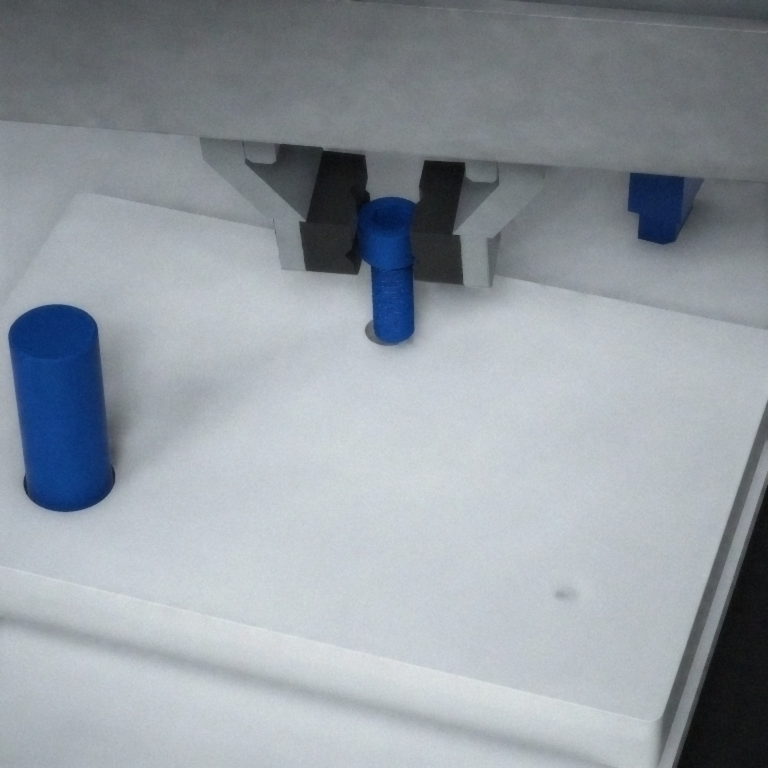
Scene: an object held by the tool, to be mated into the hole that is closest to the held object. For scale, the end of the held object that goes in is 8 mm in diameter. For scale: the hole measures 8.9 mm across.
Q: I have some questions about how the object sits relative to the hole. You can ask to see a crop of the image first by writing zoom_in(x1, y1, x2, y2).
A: zoom_in(260, 180, 500, 420)
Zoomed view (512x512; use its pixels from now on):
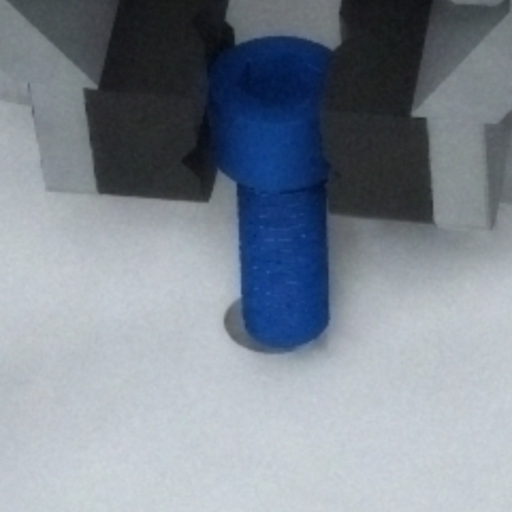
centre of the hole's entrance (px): [274, 319]
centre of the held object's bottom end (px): [285, 318]
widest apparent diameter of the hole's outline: 98 px
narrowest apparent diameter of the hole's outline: 64 px
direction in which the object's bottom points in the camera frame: [0.03, 0.74, 0.67]
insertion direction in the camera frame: [0.01, 0.74, 0.67]
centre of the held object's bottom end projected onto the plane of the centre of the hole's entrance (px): [286, 341]
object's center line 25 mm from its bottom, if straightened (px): [285, 105]
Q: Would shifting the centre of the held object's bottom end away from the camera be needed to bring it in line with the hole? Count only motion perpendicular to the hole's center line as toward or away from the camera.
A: yes
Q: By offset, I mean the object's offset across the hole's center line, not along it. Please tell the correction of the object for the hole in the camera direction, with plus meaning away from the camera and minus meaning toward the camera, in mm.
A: +3.1 mm
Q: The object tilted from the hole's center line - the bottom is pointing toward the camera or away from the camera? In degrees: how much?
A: 0 degrees
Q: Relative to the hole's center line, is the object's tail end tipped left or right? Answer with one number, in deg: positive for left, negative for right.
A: 1
